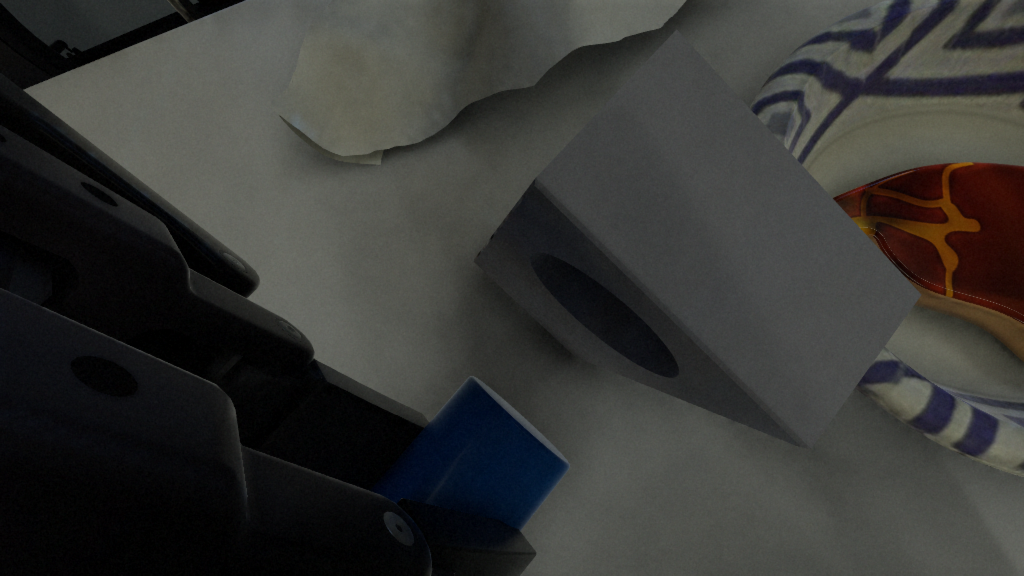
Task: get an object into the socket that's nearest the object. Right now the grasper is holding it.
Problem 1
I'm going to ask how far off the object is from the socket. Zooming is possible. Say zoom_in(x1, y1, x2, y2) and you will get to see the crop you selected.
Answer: zoom_in(360, 136, 800, 576)
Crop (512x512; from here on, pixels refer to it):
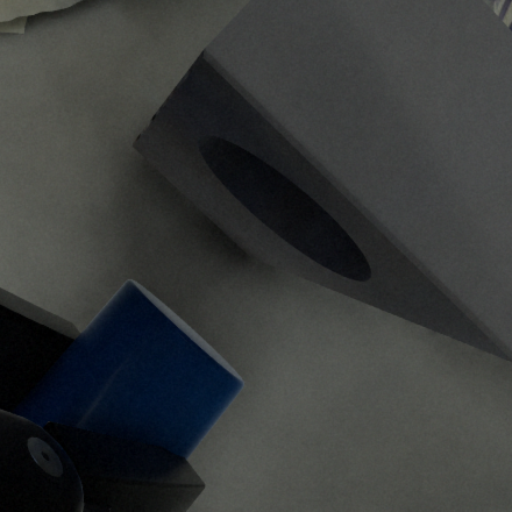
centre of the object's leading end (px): (186, 328)
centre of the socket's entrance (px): (277, 209)
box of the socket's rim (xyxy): [197, 135, 370, 281]
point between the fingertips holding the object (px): (86, 448)
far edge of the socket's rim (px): (265, 224)
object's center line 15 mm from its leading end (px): (133, 392)
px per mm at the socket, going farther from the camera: 1.4
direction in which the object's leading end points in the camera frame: [0.66, -0.74, 0.16]
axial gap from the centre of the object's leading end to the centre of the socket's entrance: 24.7 mm
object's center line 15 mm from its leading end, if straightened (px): (132, 390)
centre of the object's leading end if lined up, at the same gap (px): (173, 329)
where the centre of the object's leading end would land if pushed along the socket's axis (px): (269, 231)
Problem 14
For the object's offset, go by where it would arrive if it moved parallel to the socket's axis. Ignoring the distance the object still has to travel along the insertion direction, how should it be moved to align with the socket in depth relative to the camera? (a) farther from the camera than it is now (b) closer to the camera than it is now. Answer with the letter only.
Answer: b
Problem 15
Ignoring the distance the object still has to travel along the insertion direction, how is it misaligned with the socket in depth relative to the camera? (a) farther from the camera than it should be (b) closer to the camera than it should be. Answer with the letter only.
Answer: a
